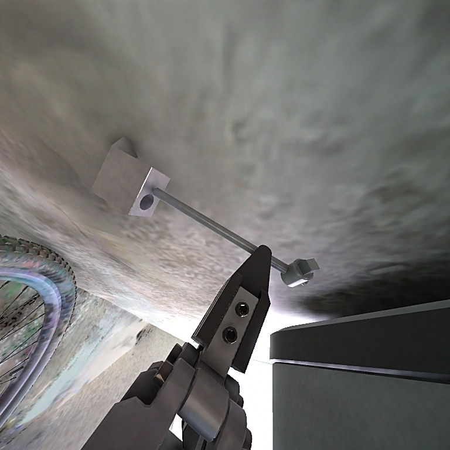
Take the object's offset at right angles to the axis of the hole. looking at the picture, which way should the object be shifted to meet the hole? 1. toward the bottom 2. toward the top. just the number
1
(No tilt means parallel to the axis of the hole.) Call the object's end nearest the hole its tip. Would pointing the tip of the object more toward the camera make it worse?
Yes
